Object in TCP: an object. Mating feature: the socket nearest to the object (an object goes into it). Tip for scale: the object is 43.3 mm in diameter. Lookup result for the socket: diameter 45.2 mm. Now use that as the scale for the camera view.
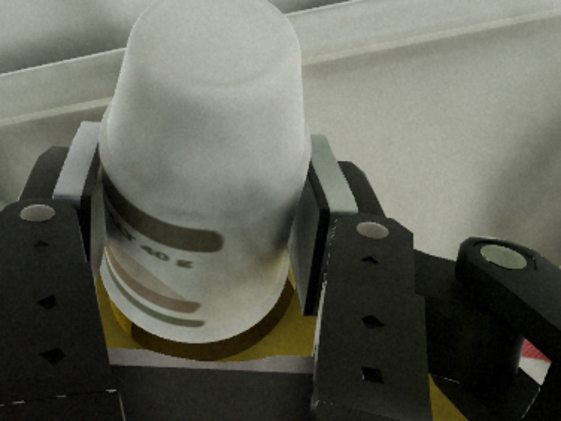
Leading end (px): (193,255)
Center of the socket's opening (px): (200,270)
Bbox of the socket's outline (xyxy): [108, 191, 296, 362]
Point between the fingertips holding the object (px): (199,159)
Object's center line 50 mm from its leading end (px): (207,114)
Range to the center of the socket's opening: 17.8 cm
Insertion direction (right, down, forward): [0.17, 0.60, 0.78]
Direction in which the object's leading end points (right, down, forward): [-0.03, 0.60, 0.80]
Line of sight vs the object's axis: 30°
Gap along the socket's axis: 7.2 mm
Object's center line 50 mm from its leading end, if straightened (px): (150,115)
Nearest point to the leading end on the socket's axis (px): (195,255)
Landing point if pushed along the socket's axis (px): (197,270)
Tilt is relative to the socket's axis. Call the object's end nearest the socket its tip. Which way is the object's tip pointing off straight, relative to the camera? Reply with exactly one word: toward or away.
away
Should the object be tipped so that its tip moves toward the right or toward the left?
Its tip should move toward the right.
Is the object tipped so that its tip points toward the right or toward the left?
Its tip points toward the left.
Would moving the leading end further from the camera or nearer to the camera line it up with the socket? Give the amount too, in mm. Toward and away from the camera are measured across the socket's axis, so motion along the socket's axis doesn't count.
Nearer, 0.3 mm
